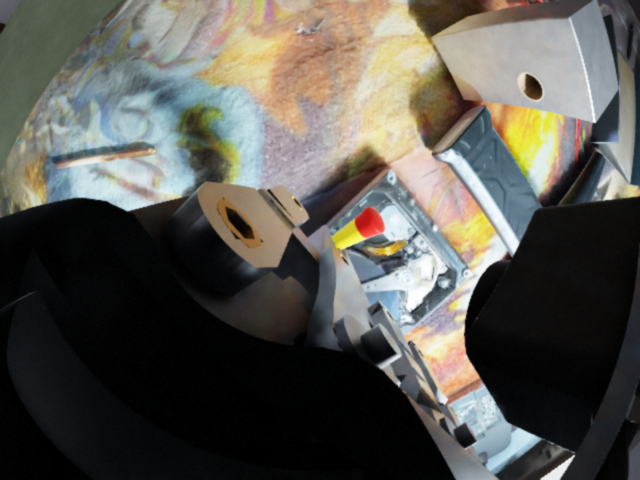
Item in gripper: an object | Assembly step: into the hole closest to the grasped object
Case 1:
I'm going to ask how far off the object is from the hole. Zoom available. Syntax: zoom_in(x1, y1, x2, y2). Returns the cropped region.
zoom_in(290, 0, 590, 300)
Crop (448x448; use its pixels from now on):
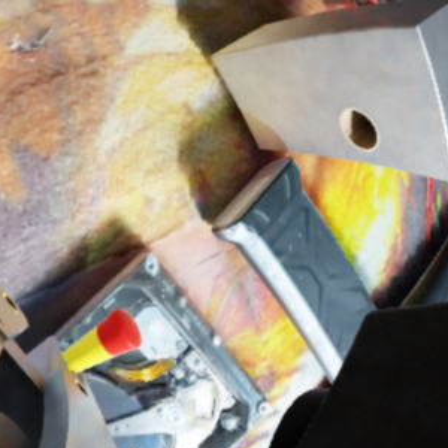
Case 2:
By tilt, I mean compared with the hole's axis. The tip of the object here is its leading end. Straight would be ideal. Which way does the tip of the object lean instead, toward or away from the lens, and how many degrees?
Toward the lens, 27°
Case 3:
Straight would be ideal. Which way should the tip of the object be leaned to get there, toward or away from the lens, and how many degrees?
Away from the lens, 27°
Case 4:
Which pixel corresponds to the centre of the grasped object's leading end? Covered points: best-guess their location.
(131, 325)
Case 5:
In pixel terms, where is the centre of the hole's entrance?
(359, 130)
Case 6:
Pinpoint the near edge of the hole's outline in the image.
(370, 120)
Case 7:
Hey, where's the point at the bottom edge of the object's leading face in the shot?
(143, 344)
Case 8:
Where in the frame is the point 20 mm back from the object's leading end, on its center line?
(81, 355)
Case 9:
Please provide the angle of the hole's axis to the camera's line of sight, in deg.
44°
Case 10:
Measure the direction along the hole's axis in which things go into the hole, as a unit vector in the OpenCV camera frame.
[0.77, -0.63, -0.13]
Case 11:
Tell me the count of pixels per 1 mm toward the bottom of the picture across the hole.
2.8
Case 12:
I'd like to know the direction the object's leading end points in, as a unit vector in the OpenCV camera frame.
[0.69, -0.44, -0.57]
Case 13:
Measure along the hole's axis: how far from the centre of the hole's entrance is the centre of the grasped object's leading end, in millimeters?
116.3 mm
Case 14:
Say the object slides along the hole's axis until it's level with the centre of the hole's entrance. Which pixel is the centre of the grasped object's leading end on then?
(359, 131)
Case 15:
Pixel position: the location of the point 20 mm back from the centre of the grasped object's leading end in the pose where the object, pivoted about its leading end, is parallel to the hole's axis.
(78, 368)
